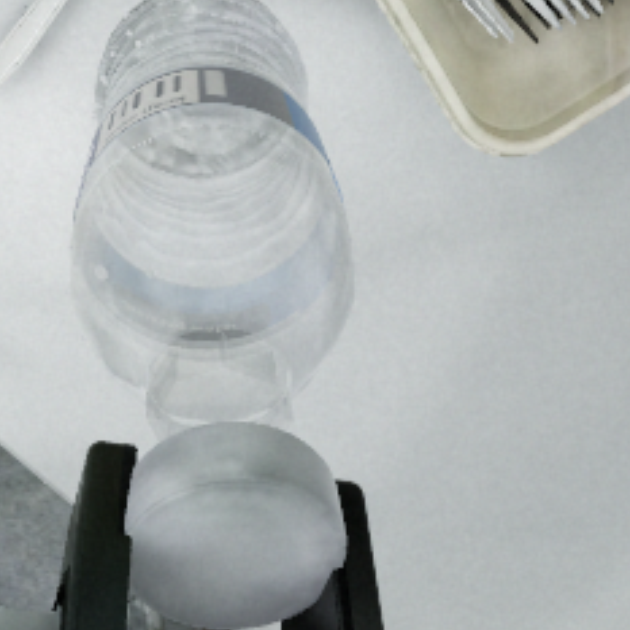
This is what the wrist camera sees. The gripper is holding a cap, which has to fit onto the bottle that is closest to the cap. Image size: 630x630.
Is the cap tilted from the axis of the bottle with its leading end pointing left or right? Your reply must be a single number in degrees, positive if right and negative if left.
0
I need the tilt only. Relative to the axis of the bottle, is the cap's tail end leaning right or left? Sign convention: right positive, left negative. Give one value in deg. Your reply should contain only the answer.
0
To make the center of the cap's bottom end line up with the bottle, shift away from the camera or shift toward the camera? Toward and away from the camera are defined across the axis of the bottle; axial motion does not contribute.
Away
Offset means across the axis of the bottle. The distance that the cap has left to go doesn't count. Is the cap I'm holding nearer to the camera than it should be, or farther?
It's nearer than it should be.
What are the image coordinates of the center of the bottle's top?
[221, 420]
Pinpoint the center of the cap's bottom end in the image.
[229, 500]
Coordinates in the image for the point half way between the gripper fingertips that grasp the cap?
[213, 504]
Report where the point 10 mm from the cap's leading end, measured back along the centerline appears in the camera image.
[232, 552]
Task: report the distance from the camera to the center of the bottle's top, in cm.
15.0 cm
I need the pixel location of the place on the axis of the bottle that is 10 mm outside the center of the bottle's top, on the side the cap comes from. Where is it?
[223, 459]
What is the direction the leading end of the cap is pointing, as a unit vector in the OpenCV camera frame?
[-0.01, -0.40, 0.91]
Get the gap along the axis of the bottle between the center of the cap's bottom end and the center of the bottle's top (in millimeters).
26
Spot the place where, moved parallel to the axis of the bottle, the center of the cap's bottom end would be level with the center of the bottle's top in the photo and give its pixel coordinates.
[222, 390]
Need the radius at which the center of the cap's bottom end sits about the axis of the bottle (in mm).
6
